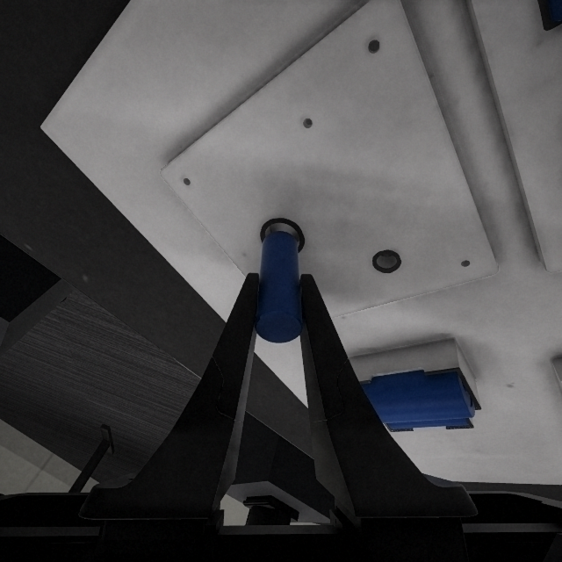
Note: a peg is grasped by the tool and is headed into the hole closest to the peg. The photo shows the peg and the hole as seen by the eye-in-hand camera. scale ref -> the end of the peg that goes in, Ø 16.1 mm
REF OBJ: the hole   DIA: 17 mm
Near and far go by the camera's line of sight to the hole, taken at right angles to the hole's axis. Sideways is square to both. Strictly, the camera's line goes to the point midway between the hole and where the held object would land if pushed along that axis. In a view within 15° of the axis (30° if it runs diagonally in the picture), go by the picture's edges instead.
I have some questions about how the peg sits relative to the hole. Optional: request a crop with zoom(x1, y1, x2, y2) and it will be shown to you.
zoom(140, 200, 330, 390)
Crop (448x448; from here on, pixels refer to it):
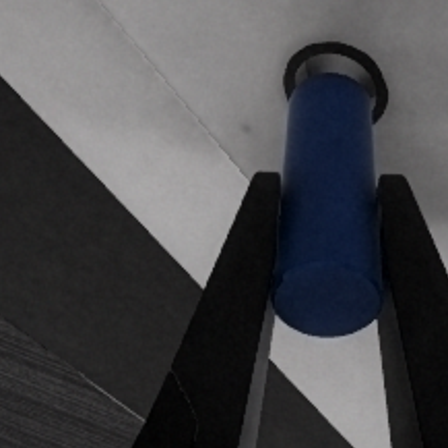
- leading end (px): (329, 107)
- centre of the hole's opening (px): (334, 90)
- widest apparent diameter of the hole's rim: 84 px
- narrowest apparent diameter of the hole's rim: 69 px
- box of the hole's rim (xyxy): [294, 53, 376, 125]
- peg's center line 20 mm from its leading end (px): (329, 172)
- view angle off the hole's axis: 36 degrees
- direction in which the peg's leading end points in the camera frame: [0.00, -0.64, 0.77]
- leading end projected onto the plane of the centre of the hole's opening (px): (340, 84)
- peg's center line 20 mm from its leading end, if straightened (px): (300, 171)
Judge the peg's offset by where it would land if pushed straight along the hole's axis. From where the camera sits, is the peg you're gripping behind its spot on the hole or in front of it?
In front
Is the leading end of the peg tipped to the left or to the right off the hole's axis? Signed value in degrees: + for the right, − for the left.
-13
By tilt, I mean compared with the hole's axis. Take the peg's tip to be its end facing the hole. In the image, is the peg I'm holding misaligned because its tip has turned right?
No
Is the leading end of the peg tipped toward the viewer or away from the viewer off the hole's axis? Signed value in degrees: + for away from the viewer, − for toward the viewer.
6
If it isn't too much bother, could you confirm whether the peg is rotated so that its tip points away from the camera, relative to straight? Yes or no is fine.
Yes
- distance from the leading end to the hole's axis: 2 mm
